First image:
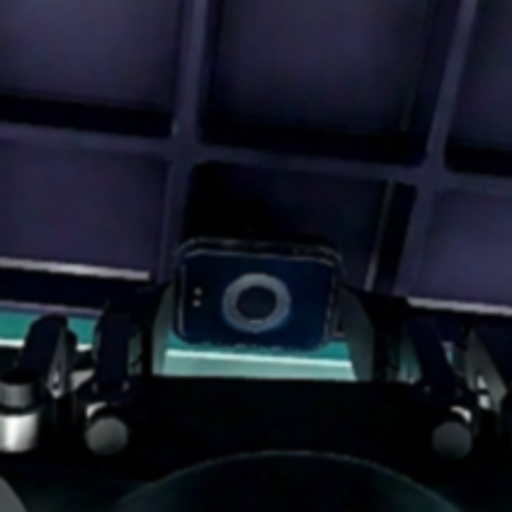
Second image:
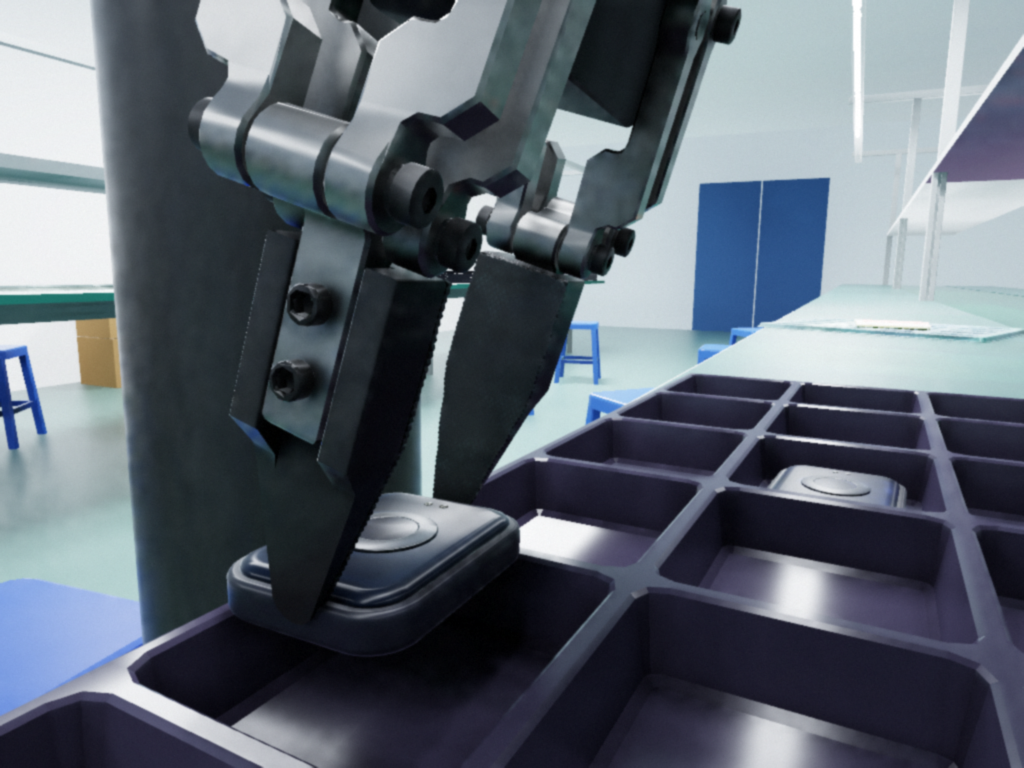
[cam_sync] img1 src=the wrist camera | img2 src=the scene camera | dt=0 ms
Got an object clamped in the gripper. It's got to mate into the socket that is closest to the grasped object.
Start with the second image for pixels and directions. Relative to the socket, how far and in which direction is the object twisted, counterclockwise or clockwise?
It's twisted 2° counterclockwise.
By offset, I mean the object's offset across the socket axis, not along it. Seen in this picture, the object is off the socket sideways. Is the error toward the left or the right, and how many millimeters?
Toward the left, 2.7 mm
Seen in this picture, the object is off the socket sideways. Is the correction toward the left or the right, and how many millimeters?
Toward the right, 2.7 mm
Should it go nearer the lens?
Yes
